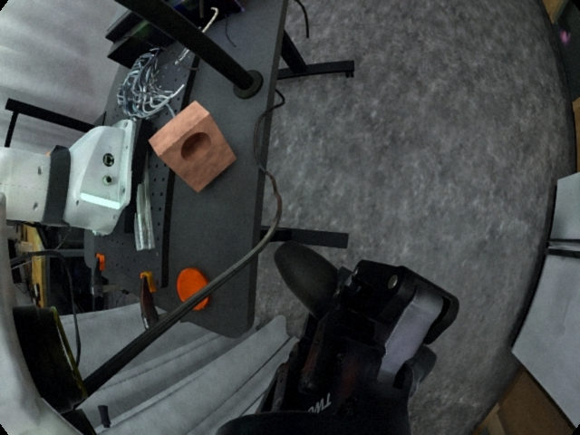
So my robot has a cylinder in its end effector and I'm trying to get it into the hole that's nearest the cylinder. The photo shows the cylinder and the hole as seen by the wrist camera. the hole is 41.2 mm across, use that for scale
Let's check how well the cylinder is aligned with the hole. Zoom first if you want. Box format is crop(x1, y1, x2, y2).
crop(130, 40, 400, 310)
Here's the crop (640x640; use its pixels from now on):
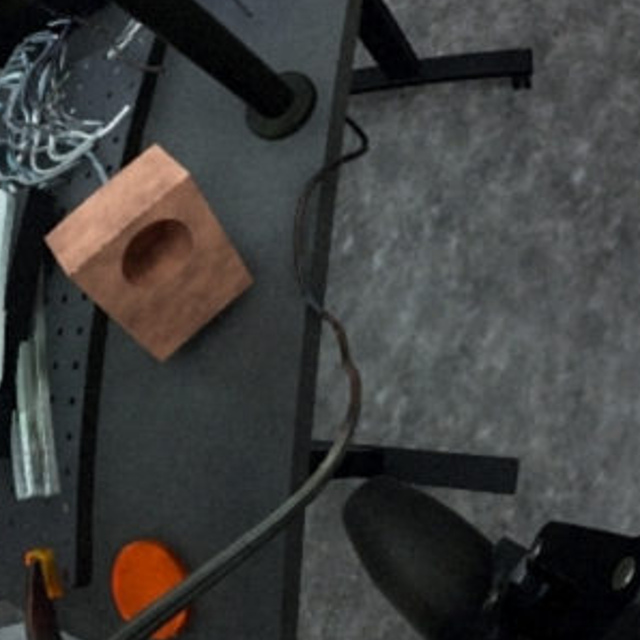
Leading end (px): [367, 500]
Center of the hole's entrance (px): [158, 254]
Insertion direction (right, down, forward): [-0.66, -0.67, 0.33]
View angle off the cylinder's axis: 57.4°
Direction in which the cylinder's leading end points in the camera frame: [-0.60, -0.53, 0.60]
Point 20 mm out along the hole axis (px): [176, 276]
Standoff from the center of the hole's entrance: 163.3 mm
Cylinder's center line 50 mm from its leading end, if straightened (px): [460, 600]
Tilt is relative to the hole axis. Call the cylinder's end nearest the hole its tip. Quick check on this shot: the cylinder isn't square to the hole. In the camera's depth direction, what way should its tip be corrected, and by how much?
Toward the camera, 18.3°
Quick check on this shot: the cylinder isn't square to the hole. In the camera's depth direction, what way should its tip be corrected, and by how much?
Toward the camera, 18.3°
